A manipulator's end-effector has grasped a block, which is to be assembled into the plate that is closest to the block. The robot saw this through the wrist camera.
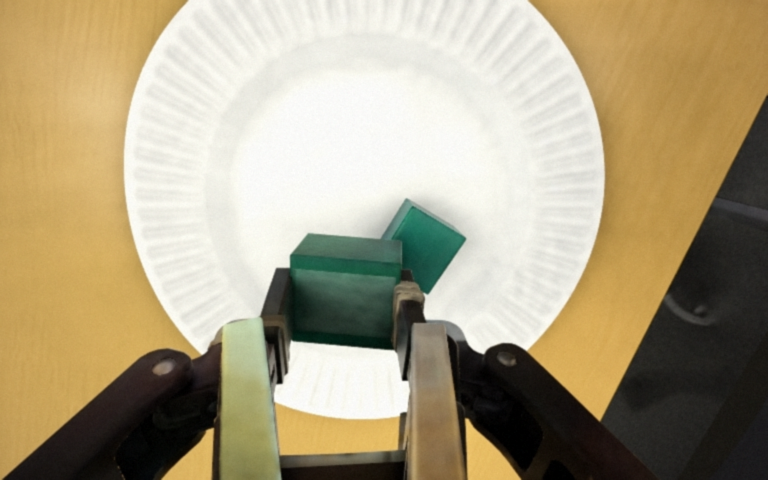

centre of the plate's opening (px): [364, 214]
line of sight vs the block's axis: 26 degrees
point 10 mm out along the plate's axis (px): [365, 219]
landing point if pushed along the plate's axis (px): [354, 257]
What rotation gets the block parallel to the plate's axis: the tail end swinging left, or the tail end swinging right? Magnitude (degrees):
right, 7 degrees
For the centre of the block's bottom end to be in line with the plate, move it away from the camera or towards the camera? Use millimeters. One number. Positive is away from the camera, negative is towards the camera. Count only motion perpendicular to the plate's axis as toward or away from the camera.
-22
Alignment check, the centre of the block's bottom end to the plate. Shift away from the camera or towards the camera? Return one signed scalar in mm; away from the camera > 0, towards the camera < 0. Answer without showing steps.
-22
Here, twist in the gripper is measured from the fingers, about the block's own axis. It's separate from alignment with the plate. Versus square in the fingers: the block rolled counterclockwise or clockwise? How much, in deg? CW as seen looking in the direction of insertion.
clockwise, 1 degree
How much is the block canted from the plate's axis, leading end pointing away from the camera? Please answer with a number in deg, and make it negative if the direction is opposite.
-3
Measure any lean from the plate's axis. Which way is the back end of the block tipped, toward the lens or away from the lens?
Away from the lens
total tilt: 7 degrees
